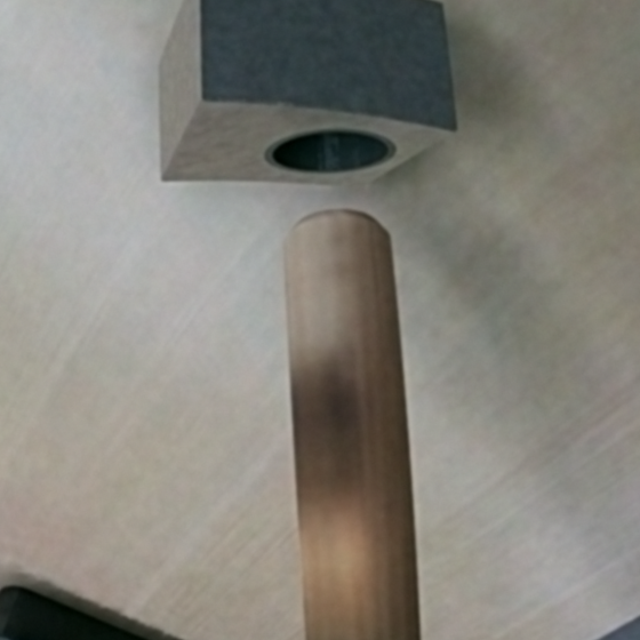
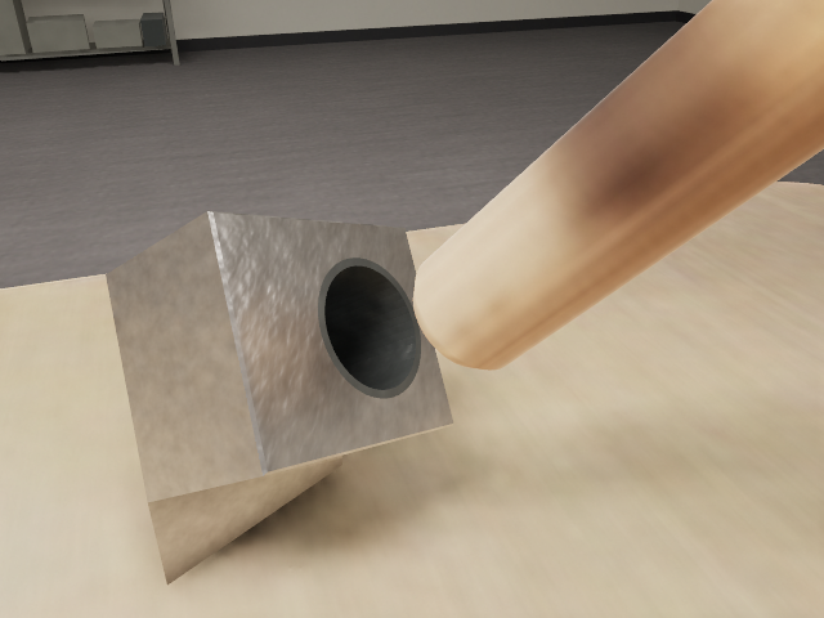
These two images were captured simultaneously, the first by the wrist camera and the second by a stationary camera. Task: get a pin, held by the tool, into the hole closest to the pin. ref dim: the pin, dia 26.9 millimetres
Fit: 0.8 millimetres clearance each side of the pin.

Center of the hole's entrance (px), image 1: (330, 153)
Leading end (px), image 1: (336, 230)
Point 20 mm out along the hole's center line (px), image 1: (334, 224)
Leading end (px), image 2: (455, 320)
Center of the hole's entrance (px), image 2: (372, 326)
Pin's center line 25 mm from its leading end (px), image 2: (540, 253)
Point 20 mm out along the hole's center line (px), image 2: (441, 301)
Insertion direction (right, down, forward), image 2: [-0.74, 0.28, 0.61]
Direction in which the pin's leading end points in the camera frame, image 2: [-0.59, 0.51, 0.63]
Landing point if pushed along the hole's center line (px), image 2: (384, 345)
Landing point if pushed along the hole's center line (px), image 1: (331, 159)
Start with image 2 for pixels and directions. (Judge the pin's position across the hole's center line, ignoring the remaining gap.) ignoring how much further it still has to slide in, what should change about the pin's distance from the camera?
make it closer
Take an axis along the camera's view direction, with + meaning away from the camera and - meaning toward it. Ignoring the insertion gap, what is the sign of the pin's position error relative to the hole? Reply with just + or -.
+
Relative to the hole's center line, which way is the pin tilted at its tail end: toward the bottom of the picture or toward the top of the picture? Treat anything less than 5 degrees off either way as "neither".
Up
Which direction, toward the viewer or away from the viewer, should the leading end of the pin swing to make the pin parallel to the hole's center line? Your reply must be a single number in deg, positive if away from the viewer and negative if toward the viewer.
-3.3
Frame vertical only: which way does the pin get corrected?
Toward the top
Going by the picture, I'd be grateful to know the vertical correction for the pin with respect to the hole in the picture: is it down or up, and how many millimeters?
Up, 5 mm
